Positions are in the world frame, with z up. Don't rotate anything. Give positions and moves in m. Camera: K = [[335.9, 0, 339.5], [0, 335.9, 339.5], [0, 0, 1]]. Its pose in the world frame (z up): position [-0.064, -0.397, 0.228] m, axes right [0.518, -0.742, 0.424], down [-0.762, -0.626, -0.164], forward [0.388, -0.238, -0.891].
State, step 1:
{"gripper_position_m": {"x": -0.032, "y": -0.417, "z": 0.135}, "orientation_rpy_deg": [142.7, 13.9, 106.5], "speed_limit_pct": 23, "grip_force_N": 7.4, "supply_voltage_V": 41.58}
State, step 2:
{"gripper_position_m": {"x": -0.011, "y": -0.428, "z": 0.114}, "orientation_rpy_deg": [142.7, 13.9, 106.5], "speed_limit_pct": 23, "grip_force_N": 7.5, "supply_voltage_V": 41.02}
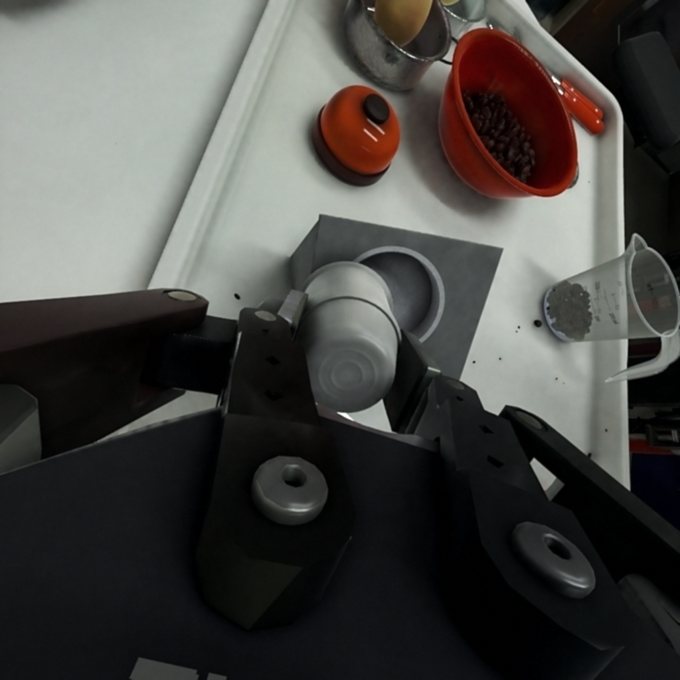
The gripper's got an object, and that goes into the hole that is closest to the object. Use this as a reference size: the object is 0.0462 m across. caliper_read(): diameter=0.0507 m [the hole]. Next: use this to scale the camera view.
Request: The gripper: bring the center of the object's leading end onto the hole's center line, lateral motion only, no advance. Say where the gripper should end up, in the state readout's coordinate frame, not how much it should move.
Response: {"x": 0.001, "y": -0.443, "z": 0.124}

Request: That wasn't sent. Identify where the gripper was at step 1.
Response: {"x": -0.032, "y": -0.417, "z": 0.135}

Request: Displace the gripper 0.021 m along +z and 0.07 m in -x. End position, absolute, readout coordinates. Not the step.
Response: {"x": -0.081, "y": -0.428, "z": 0.135}
